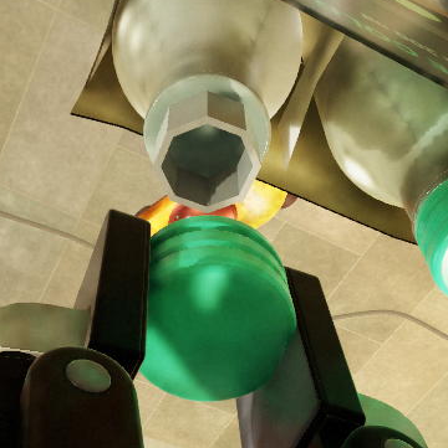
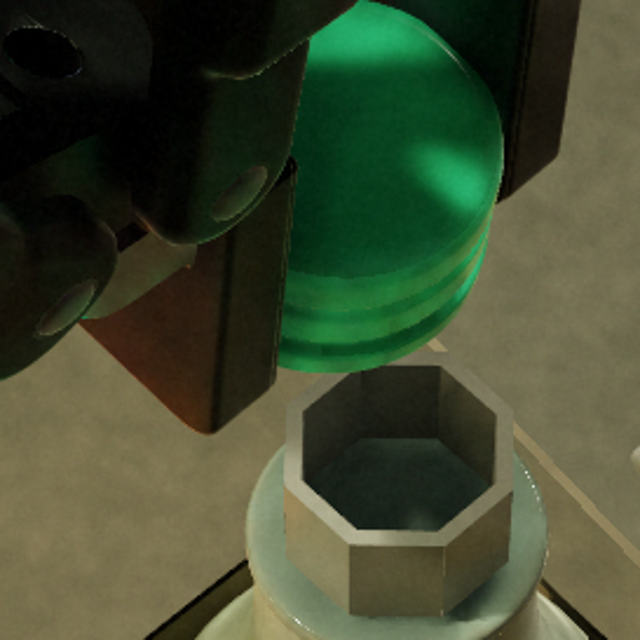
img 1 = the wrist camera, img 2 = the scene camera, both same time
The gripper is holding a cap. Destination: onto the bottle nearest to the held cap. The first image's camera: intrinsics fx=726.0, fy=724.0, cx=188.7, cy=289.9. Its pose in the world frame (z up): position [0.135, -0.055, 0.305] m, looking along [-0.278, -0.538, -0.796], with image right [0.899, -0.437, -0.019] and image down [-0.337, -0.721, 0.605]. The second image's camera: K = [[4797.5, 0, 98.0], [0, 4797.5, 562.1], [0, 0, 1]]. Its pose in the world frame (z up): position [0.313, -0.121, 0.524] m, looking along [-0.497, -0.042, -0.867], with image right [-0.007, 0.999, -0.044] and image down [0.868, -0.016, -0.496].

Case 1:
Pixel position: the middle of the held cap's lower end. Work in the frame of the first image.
(206, 284)

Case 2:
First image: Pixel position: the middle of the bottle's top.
(206, 166)

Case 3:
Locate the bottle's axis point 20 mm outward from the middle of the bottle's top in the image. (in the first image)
(206, 223)

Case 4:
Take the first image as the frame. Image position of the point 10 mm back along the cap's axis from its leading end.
(209, 318)

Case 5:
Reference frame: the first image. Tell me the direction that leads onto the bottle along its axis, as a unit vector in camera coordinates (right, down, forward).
[0.02, -0.61, 0.80]

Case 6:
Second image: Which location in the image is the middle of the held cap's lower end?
(321, 231)

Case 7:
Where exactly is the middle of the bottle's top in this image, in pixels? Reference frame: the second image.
(400, 446)

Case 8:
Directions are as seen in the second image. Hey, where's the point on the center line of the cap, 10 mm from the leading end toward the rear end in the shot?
(332, 168)

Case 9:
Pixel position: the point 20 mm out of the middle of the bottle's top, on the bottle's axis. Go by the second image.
(402, 315)

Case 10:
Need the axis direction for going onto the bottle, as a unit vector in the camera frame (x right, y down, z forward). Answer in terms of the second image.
[0.04, 0.50, 0.87]

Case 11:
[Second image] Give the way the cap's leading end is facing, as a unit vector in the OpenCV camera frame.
[-0.04, 0.42, 0.91]

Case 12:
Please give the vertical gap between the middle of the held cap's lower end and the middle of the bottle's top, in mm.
27.8 mm

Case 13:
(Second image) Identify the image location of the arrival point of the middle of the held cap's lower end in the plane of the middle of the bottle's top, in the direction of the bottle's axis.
(322, 417)

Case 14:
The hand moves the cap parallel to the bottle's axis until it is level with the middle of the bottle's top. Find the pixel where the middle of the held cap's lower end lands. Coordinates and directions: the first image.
(206, 198)

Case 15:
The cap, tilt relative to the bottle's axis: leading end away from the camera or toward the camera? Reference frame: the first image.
away

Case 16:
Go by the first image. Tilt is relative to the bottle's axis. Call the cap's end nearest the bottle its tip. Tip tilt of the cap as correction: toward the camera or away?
As correction, the tip should be tilted 7° toward the camera.

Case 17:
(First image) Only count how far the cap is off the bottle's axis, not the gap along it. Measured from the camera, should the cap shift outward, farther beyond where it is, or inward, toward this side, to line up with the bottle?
Inward

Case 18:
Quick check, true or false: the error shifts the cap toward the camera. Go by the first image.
False

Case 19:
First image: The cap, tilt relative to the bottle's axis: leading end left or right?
left

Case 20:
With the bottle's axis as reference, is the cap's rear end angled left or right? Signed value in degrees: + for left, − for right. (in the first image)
-2
